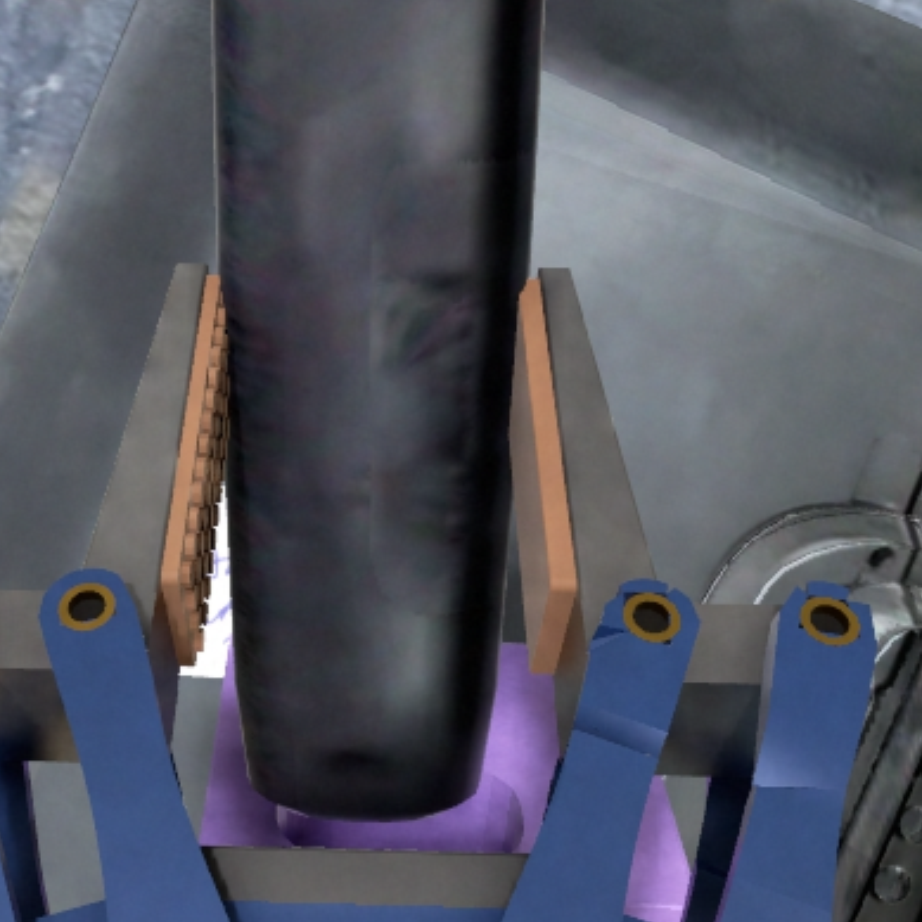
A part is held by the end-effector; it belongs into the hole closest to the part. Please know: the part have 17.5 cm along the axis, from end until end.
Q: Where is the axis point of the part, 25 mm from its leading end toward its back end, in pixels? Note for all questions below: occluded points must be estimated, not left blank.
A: (365, 677)

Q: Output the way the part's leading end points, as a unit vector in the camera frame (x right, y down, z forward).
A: [0.00, 0.90, 0.45]

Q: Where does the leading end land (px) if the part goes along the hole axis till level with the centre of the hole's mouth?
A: (361, 816)

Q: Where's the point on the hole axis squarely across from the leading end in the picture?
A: (402, 782)

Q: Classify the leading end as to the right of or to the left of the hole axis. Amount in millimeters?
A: 7.0 mm left

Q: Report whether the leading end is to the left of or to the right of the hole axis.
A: Left

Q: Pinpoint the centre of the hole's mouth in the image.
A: (399, 810)

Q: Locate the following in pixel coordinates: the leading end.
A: (363, 787)

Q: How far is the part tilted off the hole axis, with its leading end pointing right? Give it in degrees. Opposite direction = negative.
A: 2

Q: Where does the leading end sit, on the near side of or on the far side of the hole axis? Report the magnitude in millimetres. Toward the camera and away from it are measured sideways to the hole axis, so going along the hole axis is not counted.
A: 2.3 mm to the near side

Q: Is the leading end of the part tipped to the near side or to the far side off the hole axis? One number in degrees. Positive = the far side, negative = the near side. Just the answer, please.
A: -5

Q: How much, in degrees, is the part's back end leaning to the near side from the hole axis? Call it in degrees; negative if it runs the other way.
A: -5

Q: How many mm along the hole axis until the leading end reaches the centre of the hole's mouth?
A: 7.4 mm

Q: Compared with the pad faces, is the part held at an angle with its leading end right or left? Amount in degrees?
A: 0 degrees
